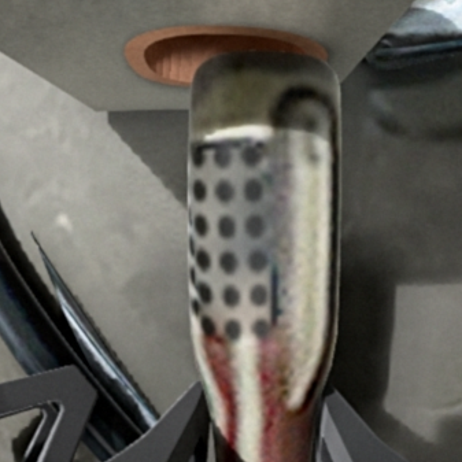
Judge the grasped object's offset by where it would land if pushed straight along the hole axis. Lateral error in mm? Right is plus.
9.4 mm
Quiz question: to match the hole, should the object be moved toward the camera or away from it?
Away from it
